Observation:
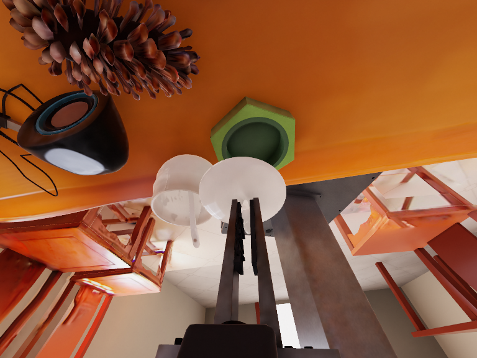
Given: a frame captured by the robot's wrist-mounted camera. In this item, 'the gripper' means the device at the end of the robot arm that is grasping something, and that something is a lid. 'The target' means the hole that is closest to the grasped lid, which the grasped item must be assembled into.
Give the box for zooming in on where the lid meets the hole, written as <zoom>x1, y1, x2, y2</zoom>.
<zoom>120, 70, 340, 290</zoom>
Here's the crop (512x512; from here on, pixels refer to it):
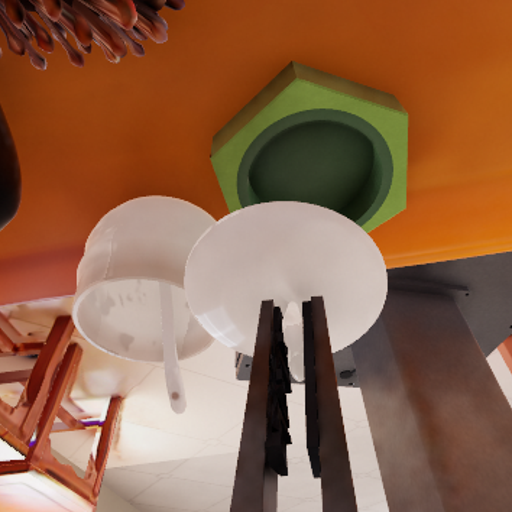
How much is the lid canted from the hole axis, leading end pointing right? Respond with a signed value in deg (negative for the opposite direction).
3.6
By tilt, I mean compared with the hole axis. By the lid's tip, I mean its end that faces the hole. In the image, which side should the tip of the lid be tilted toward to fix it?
Left
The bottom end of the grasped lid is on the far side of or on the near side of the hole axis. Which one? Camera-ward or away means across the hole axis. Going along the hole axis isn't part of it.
near side
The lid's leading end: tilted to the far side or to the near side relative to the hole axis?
far side
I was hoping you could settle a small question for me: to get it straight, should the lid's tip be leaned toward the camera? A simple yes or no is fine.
Yes
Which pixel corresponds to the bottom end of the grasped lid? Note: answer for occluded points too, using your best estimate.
[284, 289]
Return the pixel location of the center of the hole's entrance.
[314, 185]
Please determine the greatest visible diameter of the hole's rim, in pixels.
138 px
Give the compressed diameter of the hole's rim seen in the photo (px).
114 px
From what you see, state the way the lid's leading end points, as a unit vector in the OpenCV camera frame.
[0.03, -0.57, 0.82]
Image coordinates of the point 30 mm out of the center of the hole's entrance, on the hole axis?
[322, 218]
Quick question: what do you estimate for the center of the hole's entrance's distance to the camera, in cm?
22.2 cm
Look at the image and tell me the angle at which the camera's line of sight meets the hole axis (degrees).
33.9°
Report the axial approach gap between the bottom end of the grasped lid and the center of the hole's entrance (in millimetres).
86 mm
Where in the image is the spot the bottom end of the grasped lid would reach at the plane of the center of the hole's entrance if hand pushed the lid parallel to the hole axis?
[272, 171]
